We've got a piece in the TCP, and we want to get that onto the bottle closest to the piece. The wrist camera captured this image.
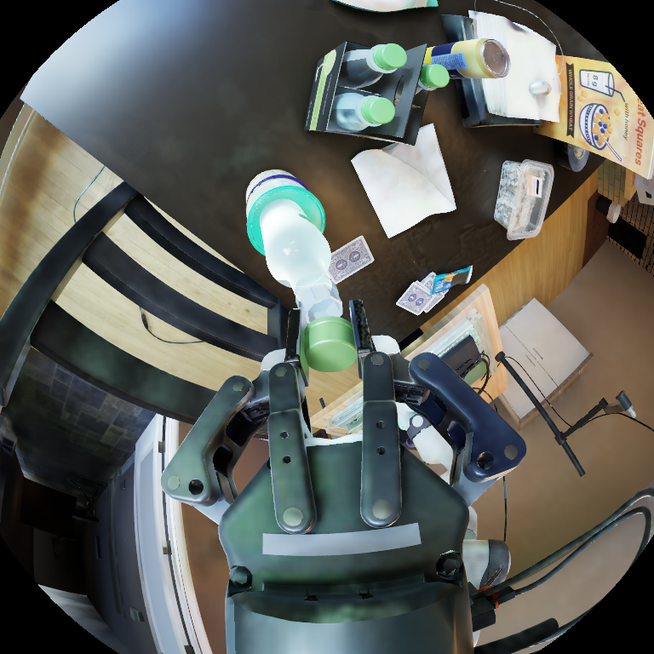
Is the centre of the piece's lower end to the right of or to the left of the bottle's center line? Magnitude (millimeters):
2 mm left

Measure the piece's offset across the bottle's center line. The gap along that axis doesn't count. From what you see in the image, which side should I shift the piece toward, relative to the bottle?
The right

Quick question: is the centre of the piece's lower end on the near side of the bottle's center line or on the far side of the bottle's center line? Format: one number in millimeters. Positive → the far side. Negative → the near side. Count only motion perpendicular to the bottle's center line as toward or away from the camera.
5

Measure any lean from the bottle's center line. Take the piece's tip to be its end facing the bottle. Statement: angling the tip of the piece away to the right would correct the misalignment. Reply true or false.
false

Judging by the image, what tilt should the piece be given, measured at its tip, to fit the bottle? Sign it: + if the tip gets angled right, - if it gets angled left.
-15°

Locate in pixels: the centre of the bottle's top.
(324, 312)

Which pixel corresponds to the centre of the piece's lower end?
(329, 334)

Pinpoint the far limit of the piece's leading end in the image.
(336, 349)

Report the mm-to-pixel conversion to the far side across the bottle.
1.3

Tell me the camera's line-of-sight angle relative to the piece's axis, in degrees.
49

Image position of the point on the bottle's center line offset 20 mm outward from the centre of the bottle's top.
(335, 337)

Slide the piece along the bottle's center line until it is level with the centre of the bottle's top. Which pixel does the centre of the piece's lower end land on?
(323, 320)

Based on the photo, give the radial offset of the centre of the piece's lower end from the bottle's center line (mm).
6

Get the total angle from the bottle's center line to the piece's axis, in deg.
15
